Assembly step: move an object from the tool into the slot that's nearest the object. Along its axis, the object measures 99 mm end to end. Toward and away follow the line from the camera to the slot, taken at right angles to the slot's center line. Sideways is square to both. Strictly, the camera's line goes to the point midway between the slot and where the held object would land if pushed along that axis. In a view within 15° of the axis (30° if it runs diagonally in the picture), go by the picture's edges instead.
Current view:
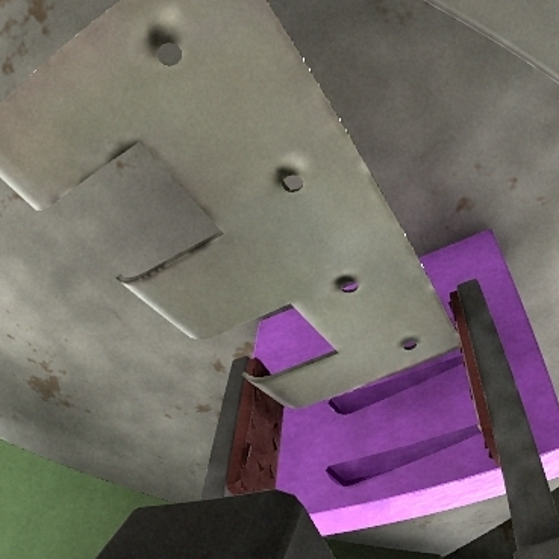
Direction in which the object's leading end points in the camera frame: [0.45, 0.56, 0.70]

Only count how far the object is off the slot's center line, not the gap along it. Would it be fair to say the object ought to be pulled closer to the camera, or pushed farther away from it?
pulled

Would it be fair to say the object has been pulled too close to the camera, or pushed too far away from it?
pushed
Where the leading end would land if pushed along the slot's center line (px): (412, 439)
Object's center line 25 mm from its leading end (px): (320, 334)
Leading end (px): (366, 381)
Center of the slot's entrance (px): (410, 457)
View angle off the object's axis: 34 deg
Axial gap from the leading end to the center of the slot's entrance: 31 mm

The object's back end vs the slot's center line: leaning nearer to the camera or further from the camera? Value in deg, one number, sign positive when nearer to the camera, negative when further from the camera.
12

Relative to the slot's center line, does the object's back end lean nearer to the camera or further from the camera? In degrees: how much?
12 deg nearer
